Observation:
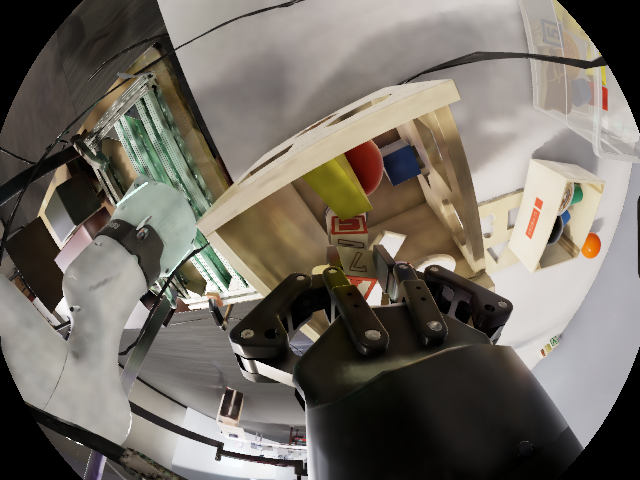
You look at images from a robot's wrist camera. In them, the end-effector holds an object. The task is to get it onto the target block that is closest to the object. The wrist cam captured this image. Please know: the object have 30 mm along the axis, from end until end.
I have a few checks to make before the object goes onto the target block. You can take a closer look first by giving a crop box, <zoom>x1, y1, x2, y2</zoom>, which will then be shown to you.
<zoom>280, 200, 380, 300</zoom>
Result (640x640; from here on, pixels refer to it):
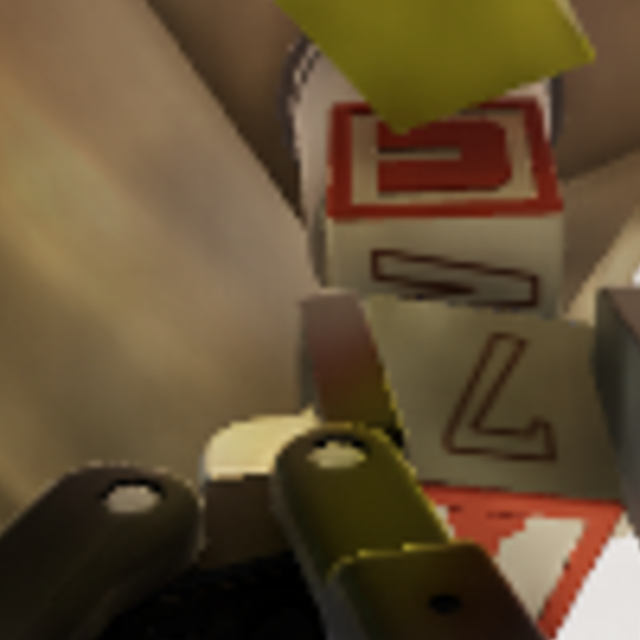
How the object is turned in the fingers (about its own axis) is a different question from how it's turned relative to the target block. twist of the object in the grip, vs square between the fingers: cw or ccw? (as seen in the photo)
cw
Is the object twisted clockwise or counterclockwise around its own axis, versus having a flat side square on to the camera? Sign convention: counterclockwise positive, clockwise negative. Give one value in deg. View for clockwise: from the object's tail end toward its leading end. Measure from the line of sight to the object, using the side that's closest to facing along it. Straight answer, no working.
-18.4
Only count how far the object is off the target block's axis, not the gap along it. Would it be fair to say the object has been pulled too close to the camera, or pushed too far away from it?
pushed
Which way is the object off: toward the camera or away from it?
Away from the camera, 9.8 mm.
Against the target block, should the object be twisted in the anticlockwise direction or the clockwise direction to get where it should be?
anticlockwise
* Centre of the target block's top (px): (446, 313)
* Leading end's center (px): (452, 386)
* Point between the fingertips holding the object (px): (474, 365)
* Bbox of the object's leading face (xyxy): [317, 288, 596, 472]
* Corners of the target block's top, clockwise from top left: (323, 218), (567, 210), (557, 399), (335, 406)
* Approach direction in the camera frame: [0.06, -0.57, 0.82]
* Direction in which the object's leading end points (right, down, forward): [0.02, -0.66, 0.75]
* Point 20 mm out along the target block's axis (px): (454, 415)
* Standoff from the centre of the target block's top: 3.0 mm
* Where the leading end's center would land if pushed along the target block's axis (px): (451, 372)
